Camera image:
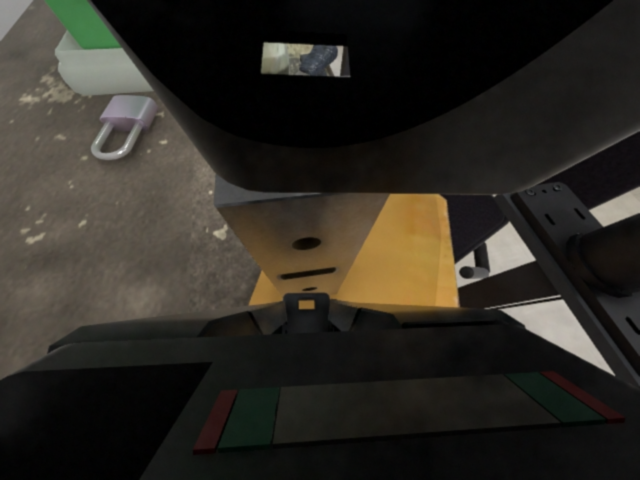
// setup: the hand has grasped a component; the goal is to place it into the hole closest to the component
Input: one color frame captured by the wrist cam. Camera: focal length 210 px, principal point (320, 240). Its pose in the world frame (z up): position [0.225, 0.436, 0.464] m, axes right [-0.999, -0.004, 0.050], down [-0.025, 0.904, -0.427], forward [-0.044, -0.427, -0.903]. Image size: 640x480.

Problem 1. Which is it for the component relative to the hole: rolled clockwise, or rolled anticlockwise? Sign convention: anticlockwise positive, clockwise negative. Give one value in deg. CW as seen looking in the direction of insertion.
-10
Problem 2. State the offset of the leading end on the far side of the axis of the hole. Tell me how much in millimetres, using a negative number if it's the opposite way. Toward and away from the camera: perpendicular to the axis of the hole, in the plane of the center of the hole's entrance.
-8.1
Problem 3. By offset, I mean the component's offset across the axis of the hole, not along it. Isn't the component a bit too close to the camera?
Yes
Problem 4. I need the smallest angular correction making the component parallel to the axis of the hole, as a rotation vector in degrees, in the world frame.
[3, 0, 6]
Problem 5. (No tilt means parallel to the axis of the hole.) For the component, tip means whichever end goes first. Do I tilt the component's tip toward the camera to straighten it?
No.
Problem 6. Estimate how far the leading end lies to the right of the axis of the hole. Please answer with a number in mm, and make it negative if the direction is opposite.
-2.5
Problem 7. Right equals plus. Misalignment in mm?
-2.5 mm
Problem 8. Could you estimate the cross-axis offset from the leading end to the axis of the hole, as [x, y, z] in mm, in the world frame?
[-2.7, -0.4, -8.0]
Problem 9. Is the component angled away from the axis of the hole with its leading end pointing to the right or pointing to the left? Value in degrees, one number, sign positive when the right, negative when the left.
6
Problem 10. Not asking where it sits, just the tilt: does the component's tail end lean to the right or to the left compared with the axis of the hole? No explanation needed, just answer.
Left
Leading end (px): (306, 292)
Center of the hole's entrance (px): (308, 273)
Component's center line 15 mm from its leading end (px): (307, 323)
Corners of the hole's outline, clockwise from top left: (278, 274), (337, 266), (335, 272), (281, 280)
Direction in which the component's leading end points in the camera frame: [-0.04, -0.92, 0.38]
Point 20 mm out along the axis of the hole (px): (313, 309)
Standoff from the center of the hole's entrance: 12.2 mm
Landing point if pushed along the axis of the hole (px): (303, 270)
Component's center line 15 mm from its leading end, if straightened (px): (310, 323)
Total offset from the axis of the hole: 8.4 mm
